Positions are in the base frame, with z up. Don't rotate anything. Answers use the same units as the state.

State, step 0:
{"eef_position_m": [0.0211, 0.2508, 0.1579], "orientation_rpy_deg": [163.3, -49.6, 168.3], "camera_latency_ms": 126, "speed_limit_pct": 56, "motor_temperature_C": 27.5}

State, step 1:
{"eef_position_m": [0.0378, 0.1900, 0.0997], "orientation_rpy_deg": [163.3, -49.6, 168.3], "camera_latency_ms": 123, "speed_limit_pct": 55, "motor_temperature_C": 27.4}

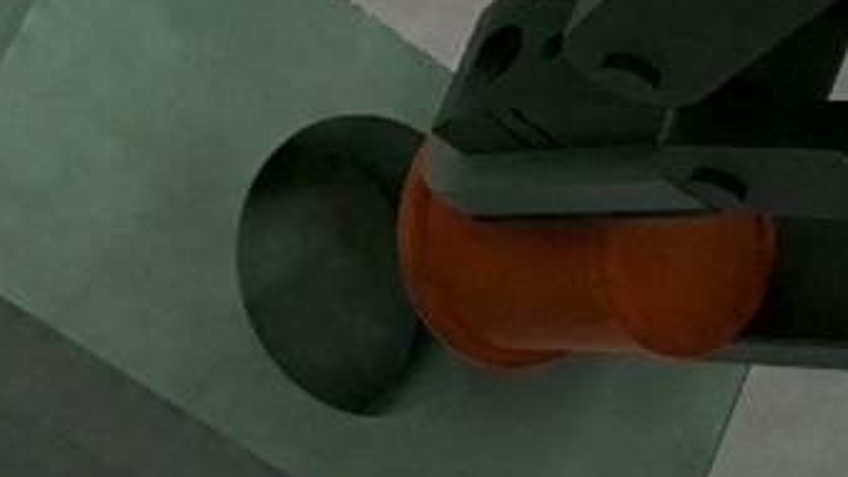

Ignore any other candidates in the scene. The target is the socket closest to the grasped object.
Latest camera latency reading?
123 ms
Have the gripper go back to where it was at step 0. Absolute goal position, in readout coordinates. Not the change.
[0.0211, 0.2508, 0.1579]
